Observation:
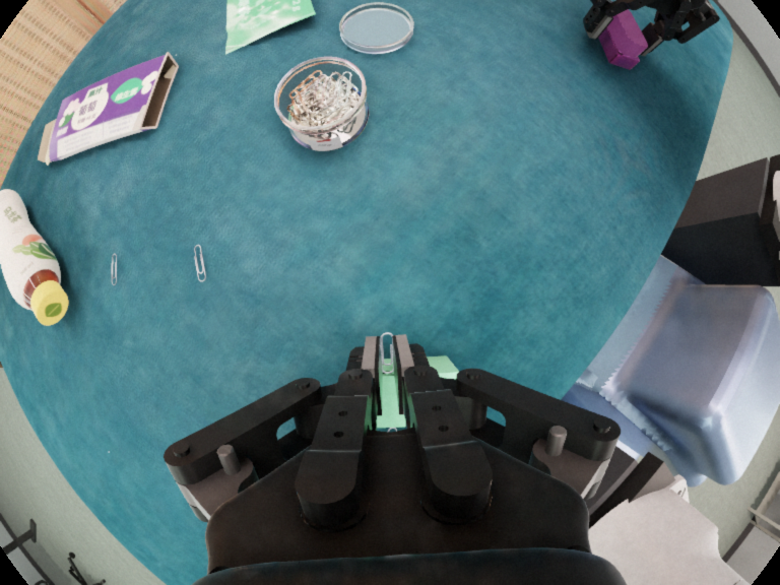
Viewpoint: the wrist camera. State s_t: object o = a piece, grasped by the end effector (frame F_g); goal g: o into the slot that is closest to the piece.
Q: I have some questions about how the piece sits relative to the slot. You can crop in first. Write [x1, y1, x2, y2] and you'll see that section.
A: [340, 310, 450, 420]
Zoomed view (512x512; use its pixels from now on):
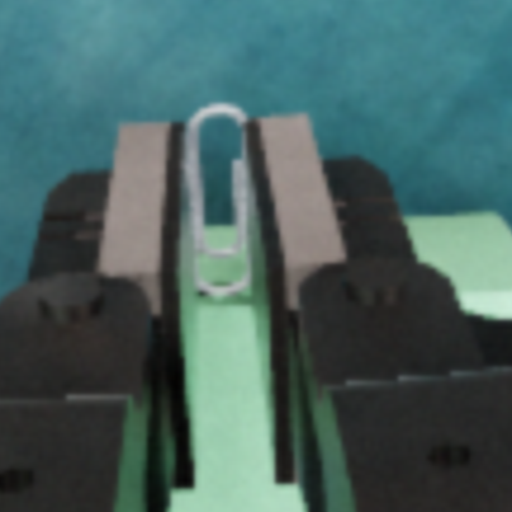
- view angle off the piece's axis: 42.7°

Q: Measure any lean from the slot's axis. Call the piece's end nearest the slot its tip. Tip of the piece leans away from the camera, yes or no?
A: Yes
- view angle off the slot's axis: 74.7°
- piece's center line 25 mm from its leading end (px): [214, 128]
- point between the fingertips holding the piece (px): [220, 232]
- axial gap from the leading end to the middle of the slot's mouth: 0.19 cm
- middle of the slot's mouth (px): [238, 289]

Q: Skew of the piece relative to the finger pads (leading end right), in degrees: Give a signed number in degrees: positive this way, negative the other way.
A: -0.1

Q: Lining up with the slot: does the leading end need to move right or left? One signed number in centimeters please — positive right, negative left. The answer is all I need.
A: +0.16

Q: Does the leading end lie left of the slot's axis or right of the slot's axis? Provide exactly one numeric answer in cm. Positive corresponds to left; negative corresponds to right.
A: +0.16

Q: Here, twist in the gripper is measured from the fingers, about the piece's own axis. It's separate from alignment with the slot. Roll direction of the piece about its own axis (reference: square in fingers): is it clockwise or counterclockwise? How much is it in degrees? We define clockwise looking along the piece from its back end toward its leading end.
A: Hard to tell from this view: probably between 28.0° clockwise and 6.0° counterclockwise. A closer look or another angle would help.
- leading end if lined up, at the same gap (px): [237, 274]

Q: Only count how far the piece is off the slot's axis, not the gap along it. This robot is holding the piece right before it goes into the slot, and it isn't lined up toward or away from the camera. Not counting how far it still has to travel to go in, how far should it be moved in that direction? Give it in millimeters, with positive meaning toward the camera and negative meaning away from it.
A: -8.5 mm

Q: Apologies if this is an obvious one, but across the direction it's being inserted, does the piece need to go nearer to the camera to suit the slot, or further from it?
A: further

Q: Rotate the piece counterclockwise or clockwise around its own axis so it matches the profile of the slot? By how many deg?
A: Unclear from this view: probably between 8.0° clockwise and 26.0° counterclockwise. A closer look or another angle would help.
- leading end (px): [224, 293]
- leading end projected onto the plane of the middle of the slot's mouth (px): [224, 309]
